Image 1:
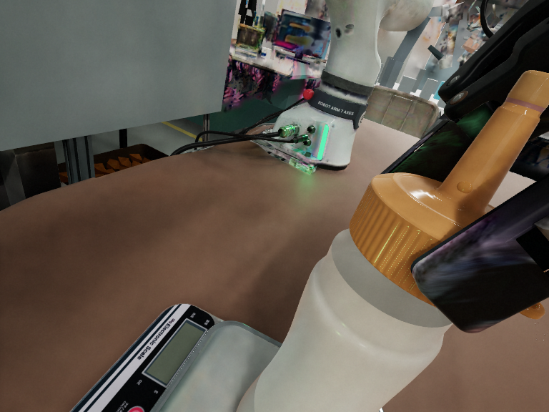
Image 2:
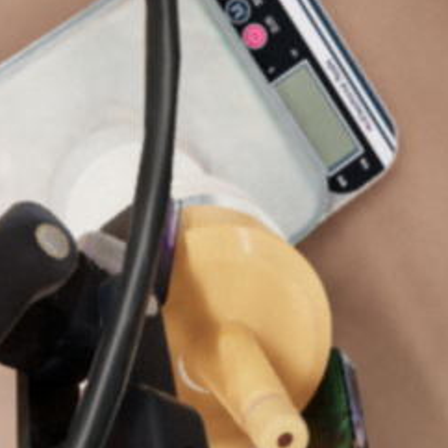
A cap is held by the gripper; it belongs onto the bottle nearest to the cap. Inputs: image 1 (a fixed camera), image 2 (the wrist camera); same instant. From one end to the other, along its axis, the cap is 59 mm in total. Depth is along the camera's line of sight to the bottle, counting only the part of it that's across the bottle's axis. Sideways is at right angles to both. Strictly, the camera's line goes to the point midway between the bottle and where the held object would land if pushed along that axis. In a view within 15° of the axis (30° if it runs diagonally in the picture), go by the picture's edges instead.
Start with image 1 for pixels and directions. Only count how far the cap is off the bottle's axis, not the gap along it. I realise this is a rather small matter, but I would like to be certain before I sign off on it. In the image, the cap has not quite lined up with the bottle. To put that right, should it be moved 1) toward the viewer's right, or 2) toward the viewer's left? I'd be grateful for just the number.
2

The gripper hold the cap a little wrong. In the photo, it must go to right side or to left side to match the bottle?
Left side

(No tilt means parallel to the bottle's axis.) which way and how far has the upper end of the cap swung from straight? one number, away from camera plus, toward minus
+5°
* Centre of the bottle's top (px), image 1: (378, 292)
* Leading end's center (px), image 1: (422, 255)
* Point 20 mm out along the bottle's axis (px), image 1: (402, 254)
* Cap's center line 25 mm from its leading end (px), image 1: (465, 192)
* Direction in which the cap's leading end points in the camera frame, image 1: [-0.29, 0.84, 0.46]
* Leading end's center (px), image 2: (198, 315)
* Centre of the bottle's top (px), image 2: (196, 276)
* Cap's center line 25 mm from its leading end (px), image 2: (228, 357)
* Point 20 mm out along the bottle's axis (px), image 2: (214, 295)
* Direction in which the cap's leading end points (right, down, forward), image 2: [-0.23, -0.11, 0.97]
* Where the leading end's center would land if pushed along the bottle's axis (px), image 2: (179, 291)
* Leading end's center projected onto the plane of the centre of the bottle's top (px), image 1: (393, 298)

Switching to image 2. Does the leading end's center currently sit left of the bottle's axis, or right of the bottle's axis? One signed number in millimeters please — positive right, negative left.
-4.5
